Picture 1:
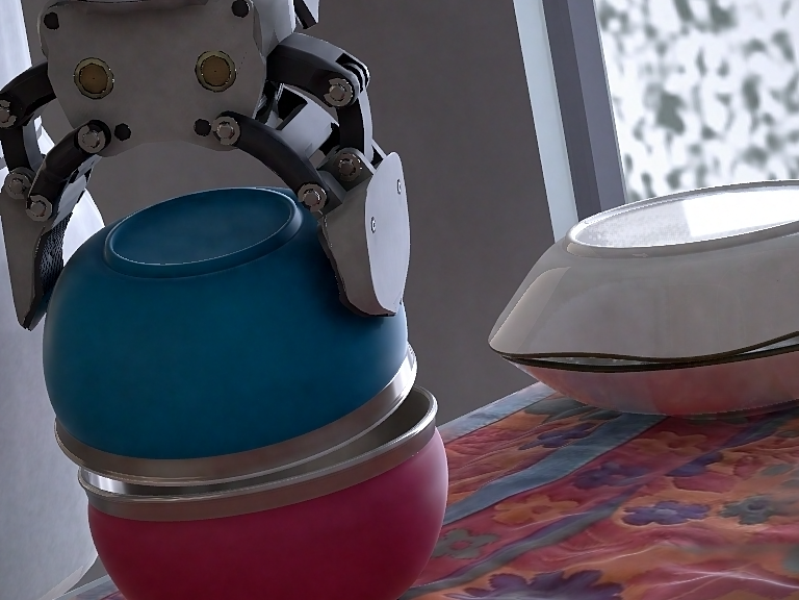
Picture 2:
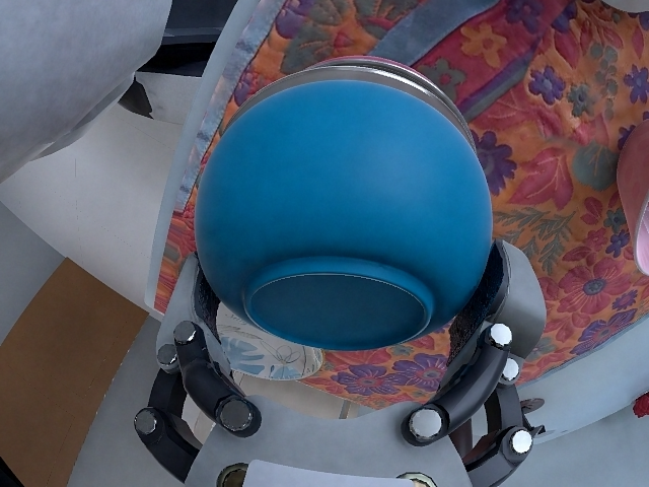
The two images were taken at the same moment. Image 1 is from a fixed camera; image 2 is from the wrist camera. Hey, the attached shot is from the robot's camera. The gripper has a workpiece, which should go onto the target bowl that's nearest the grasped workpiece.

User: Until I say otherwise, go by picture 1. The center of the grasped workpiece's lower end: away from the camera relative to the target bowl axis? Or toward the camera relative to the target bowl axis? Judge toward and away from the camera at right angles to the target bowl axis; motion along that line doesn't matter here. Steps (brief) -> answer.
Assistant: Picture 1: leading end at (236, 394), target bowl at (257, 433)
Picture 2: leading end at (345, 195), target bowl at (357, 183)
Let g be the gap along the axis, d the offset away from picture 1's camera, and s the offset to the right in picture 1
s ≈ -4.2 mm
In picture 1 it looks 14.0 mm out along the axis: 0.97 g + 0.26 d = 14.0
In picture 2 it looks 6.2 mm out along the axis: 0.49 g - 0.79 d - 0.37 s = 6.2
Solving: g = 13.7 mm, d = 2.6 mm
Answer: away
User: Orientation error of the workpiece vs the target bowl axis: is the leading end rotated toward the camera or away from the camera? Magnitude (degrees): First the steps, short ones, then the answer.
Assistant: If it were straight, the workpiece would be seen about 76° from end-on
It's seen about 64° from end-on
Its tail end leans 76 - 64 = 12° toward the camera, so its leading end points away from the camera
Answer: away, 12°
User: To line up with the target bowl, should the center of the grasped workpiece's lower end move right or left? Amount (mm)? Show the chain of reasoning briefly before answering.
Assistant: Leading end at (236, 394), target bowl at (257, 433)
Gap along the axis ≈ 13.8 mm
Pushed straight on, it lands at (244, 433)
Its miss has a component of 12.6 px left
Scale that way ≈ 3.0 px/mm
Offset = 12.6 / 3.0 = 4.2 mm
Answer: right, 4.2 mm
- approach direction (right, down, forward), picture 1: [0.18, 0.96, 0.22]
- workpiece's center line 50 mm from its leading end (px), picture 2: (338, 291)
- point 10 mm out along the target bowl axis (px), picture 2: (356, 194)
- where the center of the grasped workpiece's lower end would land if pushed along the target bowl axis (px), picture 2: (347, 181)
